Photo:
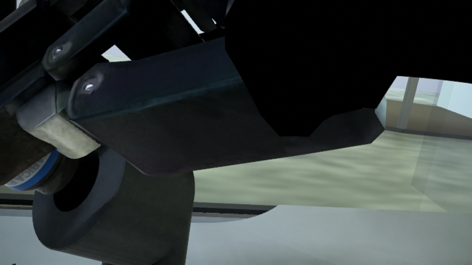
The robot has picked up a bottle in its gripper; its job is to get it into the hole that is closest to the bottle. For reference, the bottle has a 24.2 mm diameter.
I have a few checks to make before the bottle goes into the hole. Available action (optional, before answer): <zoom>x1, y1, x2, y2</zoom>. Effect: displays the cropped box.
<zoom>20, 130, 150, 260</zoom>
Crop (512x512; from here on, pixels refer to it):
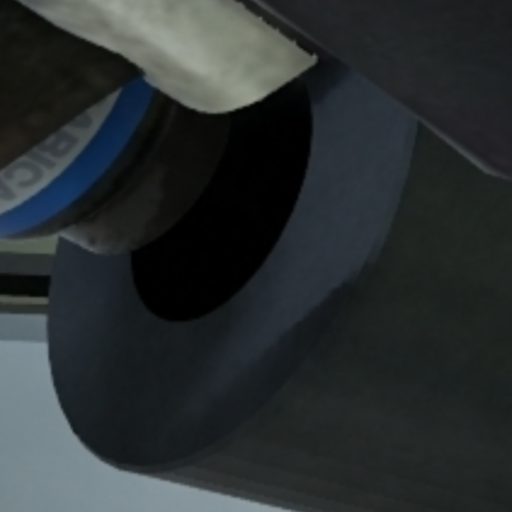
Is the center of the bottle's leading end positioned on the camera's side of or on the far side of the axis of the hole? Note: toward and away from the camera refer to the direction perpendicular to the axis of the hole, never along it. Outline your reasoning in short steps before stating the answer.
Leading end at (148, 157), hole at (218, 185)
Gap along the axis ≈ 8.5 mm
Pushed straight in, it lands at (229, 189)
Its miss has a component of 11.1 px towards the camera
Scale that way ≈ 5.87 px/mm
Offset = 11.1 / 5.87 = 1.9 mm
Final answer: Camera's side
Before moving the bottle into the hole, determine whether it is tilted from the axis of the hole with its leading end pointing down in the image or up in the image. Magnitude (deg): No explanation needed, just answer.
Down, 8°
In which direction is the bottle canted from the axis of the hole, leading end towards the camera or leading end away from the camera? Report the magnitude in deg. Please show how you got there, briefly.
If it were straight, the bottle would be seen about 61° from end-on
It's seen about 55° from end-on
Its tail end leans 61 - 55 = 6° towards the camera, so its leading end points away from the camera
Final answer: Away, 6°
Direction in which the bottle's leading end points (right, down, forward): [0.45, 0.49, 0.75]
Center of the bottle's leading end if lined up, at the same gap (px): (137, 155)
